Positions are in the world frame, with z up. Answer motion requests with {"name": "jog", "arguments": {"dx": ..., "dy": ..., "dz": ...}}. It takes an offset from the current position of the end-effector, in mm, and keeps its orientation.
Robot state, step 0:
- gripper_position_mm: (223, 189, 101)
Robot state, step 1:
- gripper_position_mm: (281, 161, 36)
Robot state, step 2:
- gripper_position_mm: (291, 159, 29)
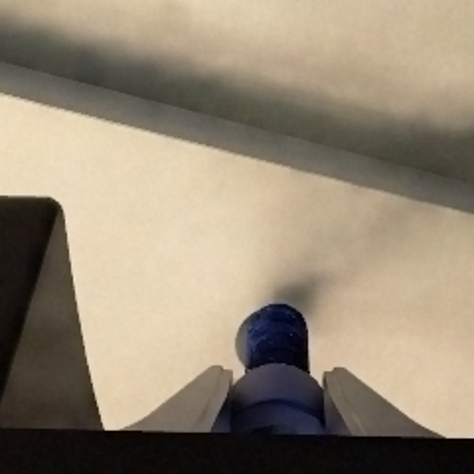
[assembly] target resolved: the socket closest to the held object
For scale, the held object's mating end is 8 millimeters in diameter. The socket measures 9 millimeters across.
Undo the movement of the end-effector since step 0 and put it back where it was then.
{"name": "jog", "arguments": {"dx": -68, "dy": 30, "dz": 72}}
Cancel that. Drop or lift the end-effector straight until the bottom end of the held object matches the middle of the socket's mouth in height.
{"name": "jog", "arguments": {"dx": 0, "dy": 0, "dz": -4}}
